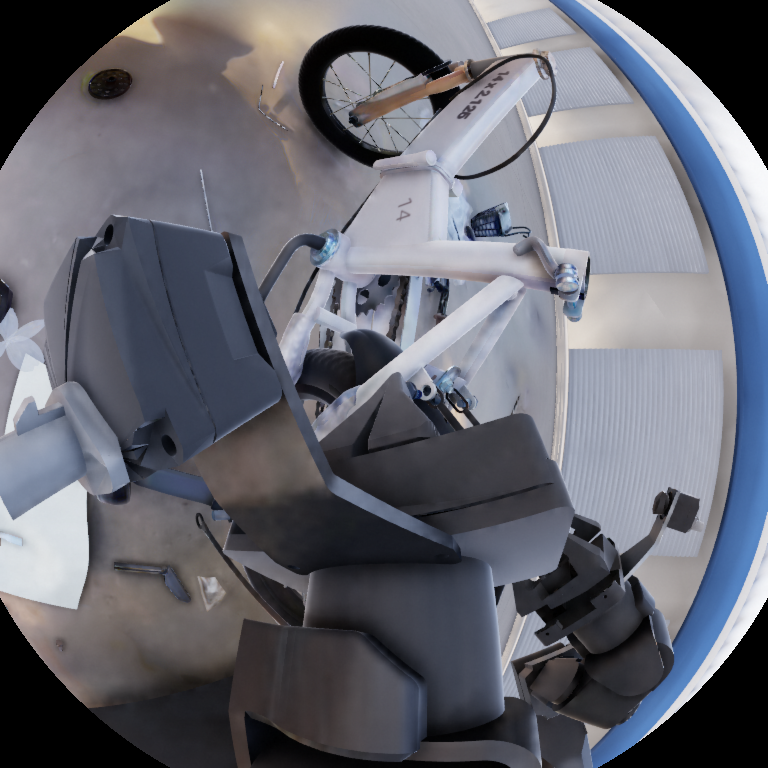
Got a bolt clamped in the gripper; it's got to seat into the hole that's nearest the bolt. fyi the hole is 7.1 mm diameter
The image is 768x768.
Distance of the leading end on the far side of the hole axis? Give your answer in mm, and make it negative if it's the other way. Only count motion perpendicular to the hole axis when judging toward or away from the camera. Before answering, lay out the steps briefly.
Leading end at [417, 394], hole at [425, 390]
Gap along the axis ≈ 2.9 mm
Pushed straight in, it lands at [420, 395]
Its miss has a component of 4.3 px further from the camera
Scale that way ≈ 1.39 px/mm
Offset = 4.3 / 1.39 = 3.1 mm
Answer: 3.1
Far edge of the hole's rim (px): [421, 389]
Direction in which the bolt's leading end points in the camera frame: [0.45, 0.12, 0.89]
